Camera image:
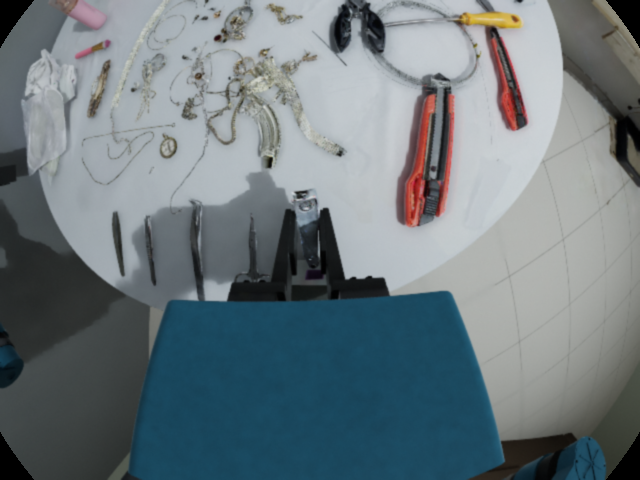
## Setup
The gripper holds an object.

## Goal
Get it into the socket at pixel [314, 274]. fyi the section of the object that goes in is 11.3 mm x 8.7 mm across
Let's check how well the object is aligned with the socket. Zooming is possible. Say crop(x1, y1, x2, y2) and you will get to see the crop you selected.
crop(250, 190, 350, 290)
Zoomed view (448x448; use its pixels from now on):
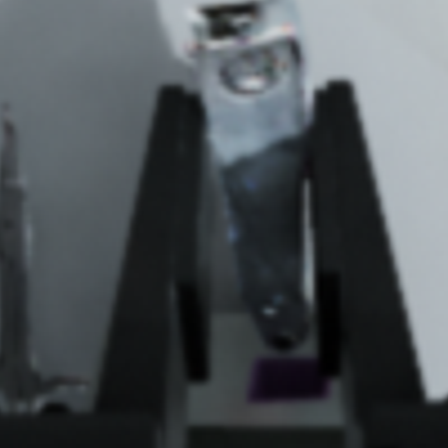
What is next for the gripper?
Tilt the object's tail end 9° to the far side, pivoting on its leading end. Turn it 5° clockwise, as seen from its tail end. Shift the object 10 mm to the near side. Then push it straight in.
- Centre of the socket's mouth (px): (290, 379)
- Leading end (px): (283, 340)
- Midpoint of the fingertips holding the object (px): (258, 143)
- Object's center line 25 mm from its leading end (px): (274, 251)
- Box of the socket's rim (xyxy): [251, 359, 327, 400]
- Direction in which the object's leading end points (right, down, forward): [0.05, 0.69, 0.72]
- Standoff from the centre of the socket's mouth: 1 mm
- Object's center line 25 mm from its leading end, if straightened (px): (272, 236)
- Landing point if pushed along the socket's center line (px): (284, 344)
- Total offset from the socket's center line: 10 mm
